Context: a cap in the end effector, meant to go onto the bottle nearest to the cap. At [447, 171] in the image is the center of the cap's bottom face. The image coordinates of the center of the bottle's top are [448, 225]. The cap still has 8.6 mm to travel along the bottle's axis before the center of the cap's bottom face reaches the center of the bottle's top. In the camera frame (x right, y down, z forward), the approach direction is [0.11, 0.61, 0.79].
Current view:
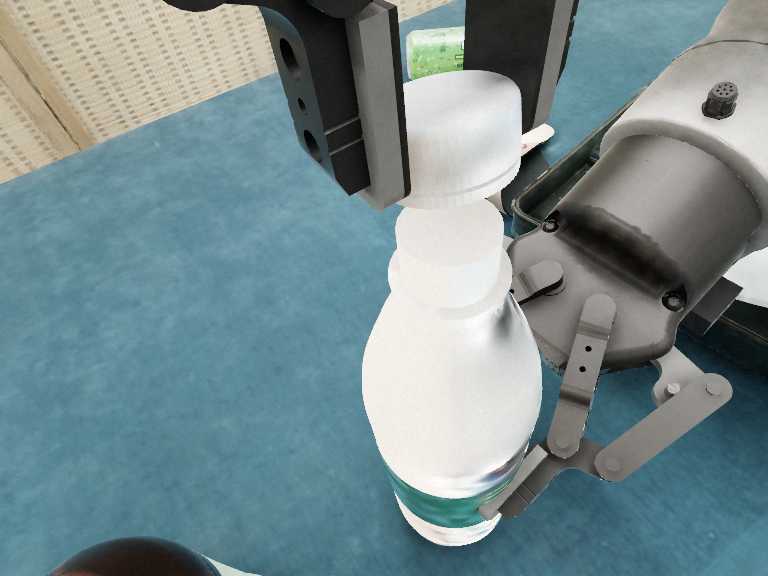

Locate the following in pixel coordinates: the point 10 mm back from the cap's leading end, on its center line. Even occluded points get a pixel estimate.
[441, 130]
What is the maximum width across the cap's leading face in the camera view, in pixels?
143
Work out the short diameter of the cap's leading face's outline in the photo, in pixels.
68
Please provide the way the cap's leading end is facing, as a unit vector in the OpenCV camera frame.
[0.21, 0.74, 0.64]
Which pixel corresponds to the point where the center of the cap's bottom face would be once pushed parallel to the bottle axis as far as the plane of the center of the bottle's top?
[447, 199]
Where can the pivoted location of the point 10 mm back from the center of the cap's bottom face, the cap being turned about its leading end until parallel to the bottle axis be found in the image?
[447, 133]
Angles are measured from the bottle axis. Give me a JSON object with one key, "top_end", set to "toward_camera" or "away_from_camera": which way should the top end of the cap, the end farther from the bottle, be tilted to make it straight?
{"top_end": "toward_camera"}
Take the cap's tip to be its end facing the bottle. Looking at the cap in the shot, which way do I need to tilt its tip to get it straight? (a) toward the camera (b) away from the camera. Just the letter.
b
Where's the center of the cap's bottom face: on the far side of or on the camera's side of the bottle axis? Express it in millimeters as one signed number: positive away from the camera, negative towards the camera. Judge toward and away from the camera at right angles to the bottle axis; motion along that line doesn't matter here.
9
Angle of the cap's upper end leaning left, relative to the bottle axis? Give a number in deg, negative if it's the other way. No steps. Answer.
7
